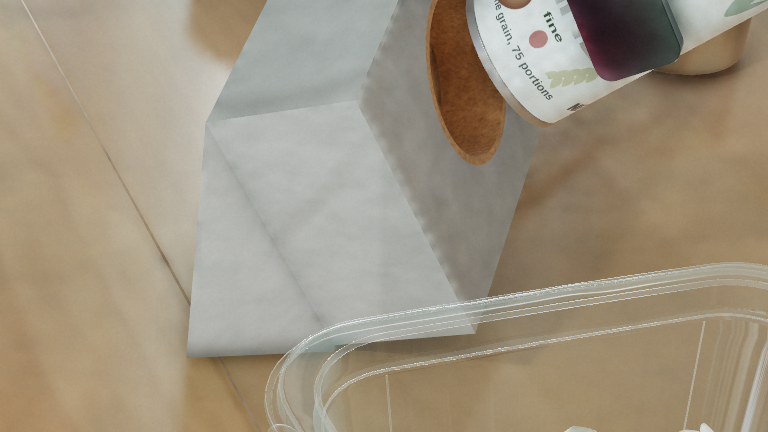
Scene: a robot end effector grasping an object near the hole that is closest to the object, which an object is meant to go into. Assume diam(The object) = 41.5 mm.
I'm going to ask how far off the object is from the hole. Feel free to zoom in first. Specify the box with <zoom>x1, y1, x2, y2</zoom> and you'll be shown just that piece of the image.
<zoom>360, 0, 670, 310</zoom>
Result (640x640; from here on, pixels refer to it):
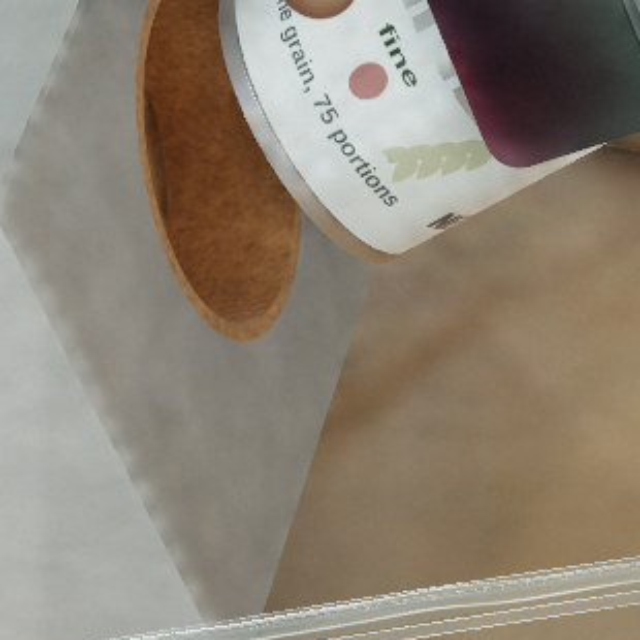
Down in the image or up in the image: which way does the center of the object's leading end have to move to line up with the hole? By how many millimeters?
1.8 mm down
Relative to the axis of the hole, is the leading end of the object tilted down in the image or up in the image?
Down
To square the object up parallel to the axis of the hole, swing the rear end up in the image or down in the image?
Down
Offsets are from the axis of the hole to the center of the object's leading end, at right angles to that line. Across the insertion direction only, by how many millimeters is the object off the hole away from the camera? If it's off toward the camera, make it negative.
+3.3 mm
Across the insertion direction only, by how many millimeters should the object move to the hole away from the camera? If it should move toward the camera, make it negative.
-3.3 mm
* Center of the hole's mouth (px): (222, 147)
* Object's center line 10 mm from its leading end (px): (377, 83)
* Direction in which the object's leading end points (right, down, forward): [-0.79, 0.42, 0.45]
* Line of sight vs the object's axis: 69°
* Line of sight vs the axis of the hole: 66°
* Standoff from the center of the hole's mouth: 11.5 mm
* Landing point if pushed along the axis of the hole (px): (230, 132)
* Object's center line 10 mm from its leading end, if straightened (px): (385, 108)
